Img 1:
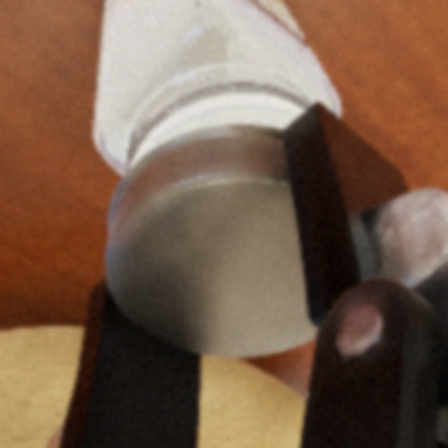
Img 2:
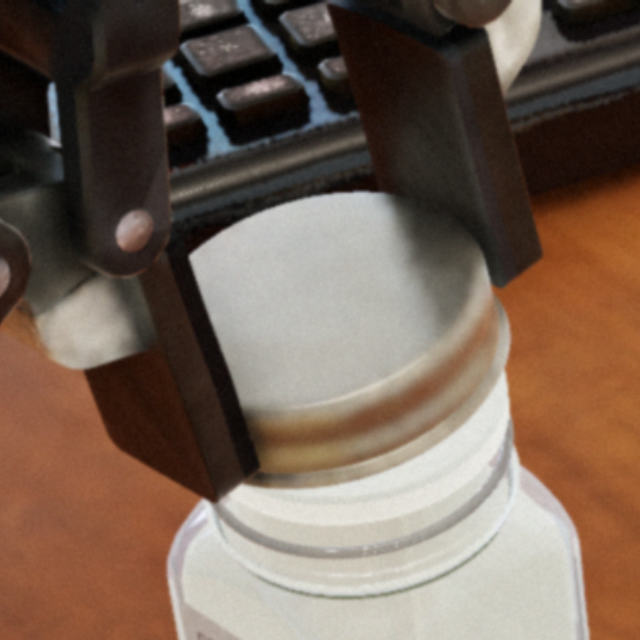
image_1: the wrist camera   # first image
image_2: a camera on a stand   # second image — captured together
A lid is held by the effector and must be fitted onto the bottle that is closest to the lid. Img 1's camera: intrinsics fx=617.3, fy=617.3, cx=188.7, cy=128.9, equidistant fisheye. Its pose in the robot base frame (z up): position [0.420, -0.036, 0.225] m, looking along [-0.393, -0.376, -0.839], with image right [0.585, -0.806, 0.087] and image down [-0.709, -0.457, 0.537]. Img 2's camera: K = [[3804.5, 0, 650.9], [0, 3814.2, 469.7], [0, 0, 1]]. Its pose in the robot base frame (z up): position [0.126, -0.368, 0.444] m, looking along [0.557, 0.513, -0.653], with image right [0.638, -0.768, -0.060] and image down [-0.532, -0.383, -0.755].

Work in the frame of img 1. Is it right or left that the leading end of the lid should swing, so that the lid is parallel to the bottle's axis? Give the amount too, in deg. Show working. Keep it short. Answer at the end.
Leading end at (237, 231)
10 mm back along its center line: (239, 273)
If it were straight, that would be at (246, 272)
The difference has a component of 7.4 px left
At about 6.25 px/mm, that's 7.4 / 6.25 = 1.2 mm
Its tail end leans asin(1.2 / 10) = 7° that way, so its leading end points right
So: left, 7°

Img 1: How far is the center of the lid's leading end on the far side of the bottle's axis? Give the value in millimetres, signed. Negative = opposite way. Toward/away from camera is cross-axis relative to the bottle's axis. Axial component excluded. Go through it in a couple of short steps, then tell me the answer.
Img 1: leading end at (237, 231), bottle at (238, 204)
Img 2: leading end at (335, 370), bottle at (349, 392)
Let g be the gap along the axis, d the offset away from img 1's camera, and s the offset to the right in img 1
s ≈ -1.3 mm
In img 1 it looks 4.4 mm out along the axis: 0.65 g + 0.76 d + 0.01 s = 4.4
In img 2 it looks 2.9 mm out along the axis: 0.78 g - 0.63 d = 2.9
Solving: g = 5.0 mm, d = 1.6 mm
So: 1.6

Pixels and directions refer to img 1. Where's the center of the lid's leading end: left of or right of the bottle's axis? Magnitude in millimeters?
left, 1.3 mm
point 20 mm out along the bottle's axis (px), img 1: (258, 286)
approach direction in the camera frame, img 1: [-0.09, -0.54, 0.84]
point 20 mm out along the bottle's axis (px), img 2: (330, 266)
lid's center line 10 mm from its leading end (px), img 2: (316, 309)
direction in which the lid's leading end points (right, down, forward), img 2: [0.18, 0.74, 0.65]
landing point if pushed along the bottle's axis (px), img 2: (340, 401)
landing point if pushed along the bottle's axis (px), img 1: (233, 212)

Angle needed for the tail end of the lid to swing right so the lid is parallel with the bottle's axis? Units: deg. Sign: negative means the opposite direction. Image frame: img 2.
7

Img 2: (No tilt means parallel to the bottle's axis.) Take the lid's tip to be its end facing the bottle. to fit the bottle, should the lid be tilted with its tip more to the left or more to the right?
left
